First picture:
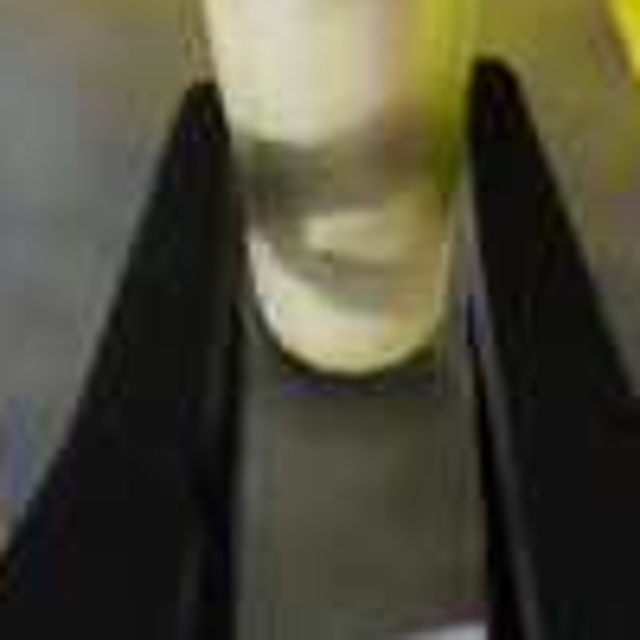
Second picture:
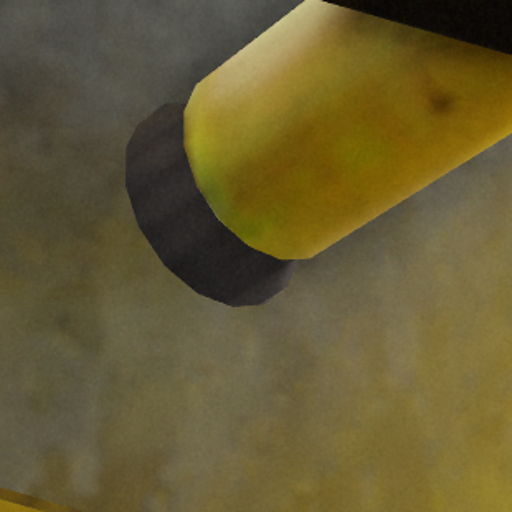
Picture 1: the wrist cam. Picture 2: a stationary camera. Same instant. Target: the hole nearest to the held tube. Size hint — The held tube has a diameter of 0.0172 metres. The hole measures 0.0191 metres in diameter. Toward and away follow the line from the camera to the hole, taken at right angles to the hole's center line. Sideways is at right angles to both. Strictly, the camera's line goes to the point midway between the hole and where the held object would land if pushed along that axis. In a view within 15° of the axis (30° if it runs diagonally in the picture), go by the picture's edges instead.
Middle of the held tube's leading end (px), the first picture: [353, 283]
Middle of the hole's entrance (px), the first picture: [355, 300]
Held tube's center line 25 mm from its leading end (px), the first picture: [349, 187]
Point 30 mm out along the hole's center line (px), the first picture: [356, 193]
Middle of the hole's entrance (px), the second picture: [215, 203]
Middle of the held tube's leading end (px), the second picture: [259, 167]
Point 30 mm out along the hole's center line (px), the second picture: [464, 30]
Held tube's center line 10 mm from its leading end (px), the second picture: [340, 112]
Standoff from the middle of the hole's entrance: 6 mm
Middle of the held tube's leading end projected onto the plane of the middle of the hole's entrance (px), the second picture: [213, 200]
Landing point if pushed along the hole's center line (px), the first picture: [352, 302]
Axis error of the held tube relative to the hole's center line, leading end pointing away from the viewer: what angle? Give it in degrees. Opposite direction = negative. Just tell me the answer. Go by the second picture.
-1
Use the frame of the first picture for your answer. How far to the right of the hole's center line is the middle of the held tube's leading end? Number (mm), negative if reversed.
0
